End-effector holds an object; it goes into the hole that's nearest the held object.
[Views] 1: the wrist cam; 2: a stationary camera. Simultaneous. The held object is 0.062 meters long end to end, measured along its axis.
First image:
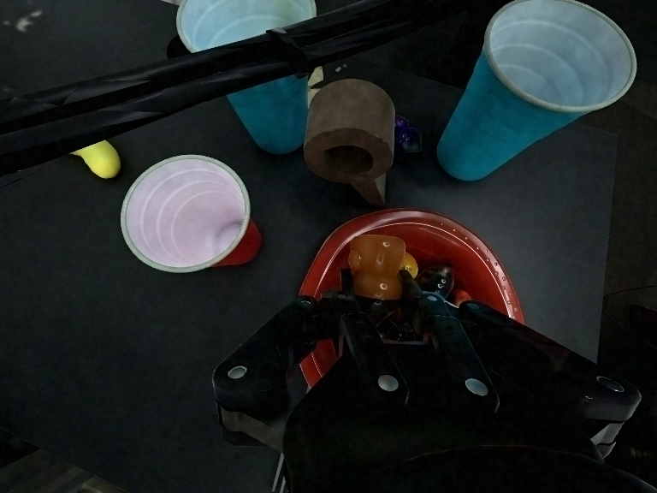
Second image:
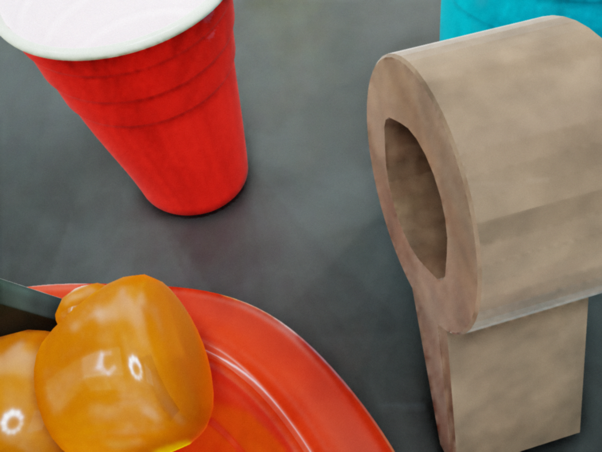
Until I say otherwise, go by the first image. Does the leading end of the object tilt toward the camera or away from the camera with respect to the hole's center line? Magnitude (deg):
Toward, 12°
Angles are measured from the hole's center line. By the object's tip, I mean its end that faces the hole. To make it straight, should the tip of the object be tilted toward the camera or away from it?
The tip should be tilted 12° away from the camera.
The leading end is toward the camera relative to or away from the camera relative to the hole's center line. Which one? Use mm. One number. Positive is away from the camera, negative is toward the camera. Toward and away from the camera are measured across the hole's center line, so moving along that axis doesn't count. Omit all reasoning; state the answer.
-1.2
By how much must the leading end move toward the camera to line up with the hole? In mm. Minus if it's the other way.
-1.2
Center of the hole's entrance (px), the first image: [347, 161]
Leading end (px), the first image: [377, 235]
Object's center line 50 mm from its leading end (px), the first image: [372, 309]
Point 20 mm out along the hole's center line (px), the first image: [345, 185]
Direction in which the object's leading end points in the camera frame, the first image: [0.06, -1.00, 0.03]
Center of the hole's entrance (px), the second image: [412, 197]
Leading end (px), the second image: [187, 344]
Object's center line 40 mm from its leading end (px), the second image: [9, 421]
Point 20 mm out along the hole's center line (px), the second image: [333, 218]
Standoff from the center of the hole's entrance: 58.0 mm
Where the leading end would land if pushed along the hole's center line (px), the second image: [457, 267]
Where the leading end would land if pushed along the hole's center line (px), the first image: [380, 160]
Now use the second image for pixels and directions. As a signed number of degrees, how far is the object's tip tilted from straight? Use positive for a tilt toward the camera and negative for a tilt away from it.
+9°
